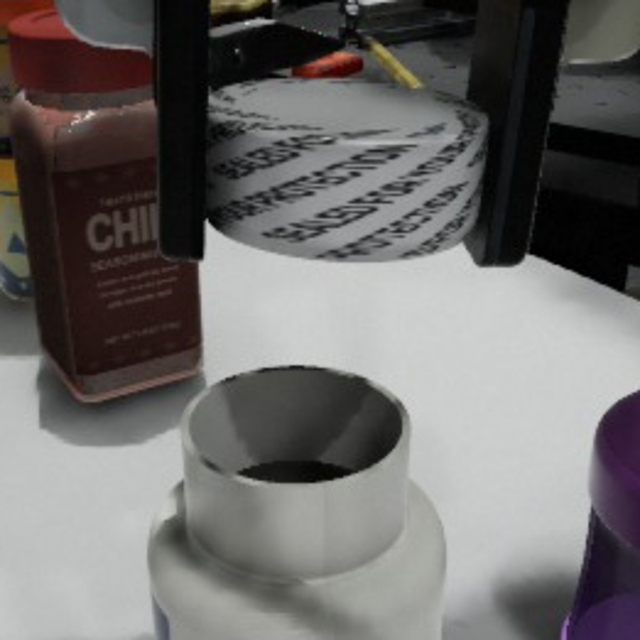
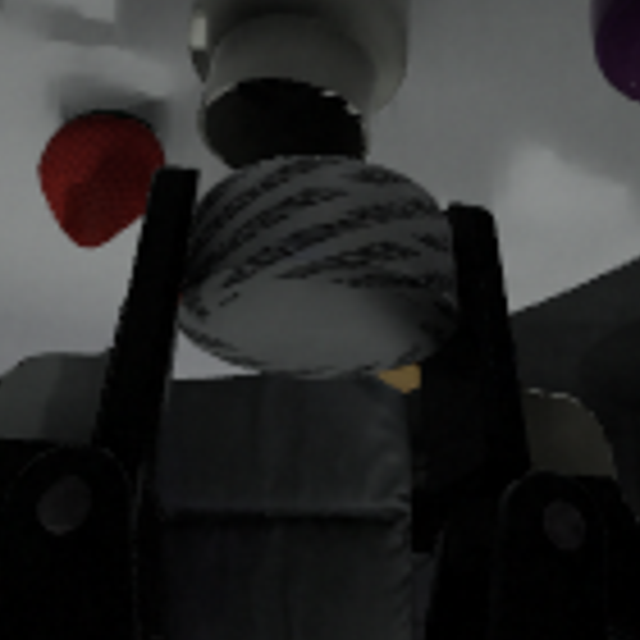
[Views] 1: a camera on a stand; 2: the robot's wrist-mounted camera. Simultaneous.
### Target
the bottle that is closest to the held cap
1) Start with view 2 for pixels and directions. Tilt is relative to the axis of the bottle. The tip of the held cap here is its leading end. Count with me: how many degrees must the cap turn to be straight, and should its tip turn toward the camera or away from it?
3 degrees, toward the camera.

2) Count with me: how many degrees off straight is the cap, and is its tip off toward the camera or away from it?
3 degrees, away from the camera.

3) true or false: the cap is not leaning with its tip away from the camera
false

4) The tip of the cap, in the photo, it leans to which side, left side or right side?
left

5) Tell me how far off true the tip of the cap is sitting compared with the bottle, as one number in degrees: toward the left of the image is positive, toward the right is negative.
4°

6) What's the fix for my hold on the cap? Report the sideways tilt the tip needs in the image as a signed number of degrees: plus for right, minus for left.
4°

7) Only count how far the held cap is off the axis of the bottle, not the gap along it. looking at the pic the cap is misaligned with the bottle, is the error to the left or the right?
to the right

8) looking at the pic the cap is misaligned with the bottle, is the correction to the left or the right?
to the left

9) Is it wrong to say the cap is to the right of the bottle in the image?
No

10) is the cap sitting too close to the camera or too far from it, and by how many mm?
too close to the camera, 12.7 mm
